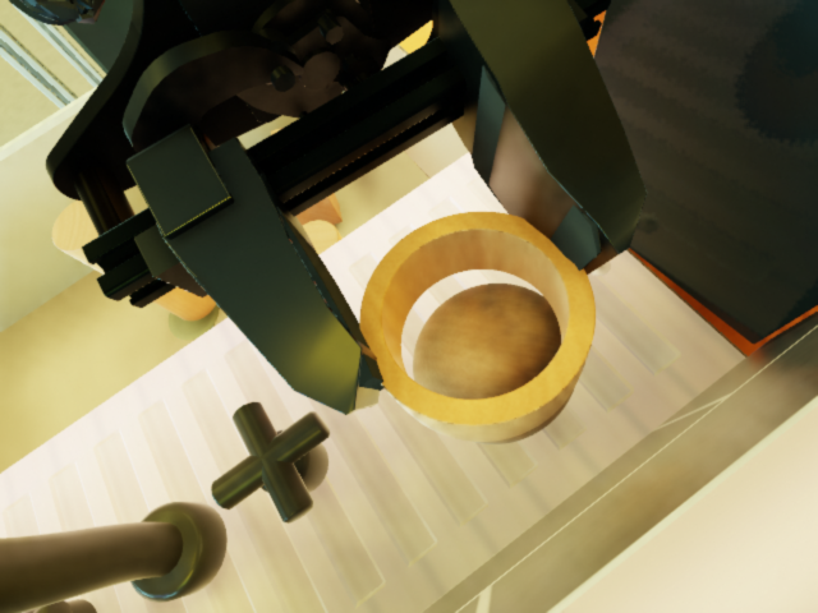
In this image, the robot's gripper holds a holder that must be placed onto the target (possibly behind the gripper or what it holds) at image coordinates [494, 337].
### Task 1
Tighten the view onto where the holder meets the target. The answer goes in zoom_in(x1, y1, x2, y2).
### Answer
zoom_in(300, 160, 620, 480)
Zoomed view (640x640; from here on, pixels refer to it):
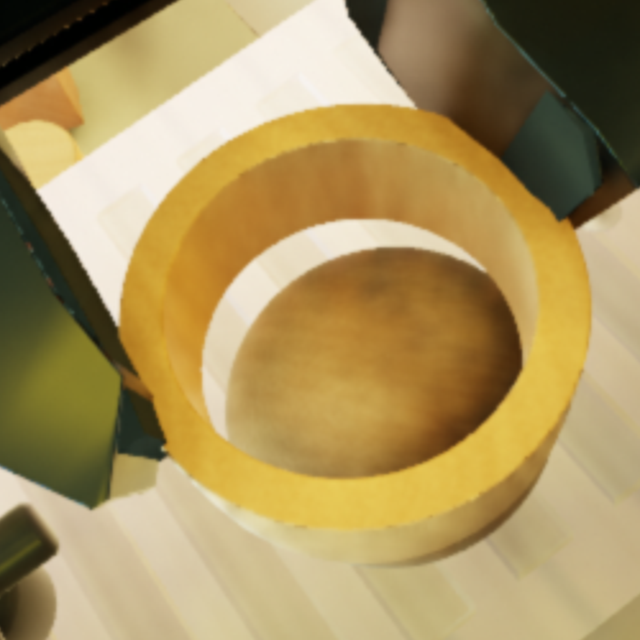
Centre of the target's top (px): (388, 355)
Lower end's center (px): (356, 358)
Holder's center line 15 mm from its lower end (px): (342, 297)
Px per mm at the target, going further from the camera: 8.7
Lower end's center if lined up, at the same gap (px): (387, 331)
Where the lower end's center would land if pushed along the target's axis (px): (359, 380)
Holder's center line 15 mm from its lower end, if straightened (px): (348, 304)
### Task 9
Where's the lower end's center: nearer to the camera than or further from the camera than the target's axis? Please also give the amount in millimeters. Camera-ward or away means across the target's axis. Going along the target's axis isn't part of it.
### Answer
Nearer, 2.5 mm
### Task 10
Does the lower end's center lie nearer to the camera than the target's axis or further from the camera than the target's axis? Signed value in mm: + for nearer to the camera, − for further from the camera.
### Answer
2.5
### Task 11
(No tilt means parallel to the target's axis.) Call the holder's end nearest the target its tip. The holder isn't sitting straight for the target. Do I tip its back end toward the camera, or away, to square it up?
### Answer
Toward
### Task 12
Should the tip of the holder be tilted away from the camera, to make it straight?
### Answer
Yes
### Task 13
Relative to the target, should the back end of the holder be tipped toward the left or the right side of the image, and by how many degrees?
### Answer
Toward the right side, 2 degrees
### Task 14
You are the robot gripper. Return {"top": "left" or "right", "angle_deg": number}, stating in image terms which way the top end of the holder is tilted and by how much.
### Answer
{"top": "left", "angle_deg": 2}
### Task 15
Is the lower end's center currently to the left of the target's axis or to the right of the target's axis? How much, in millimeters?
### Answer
Left, 3.3 mm
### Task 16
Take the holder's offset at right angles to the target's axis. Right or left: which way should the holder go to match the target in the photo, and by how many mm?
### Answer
Right, 3.3 mm
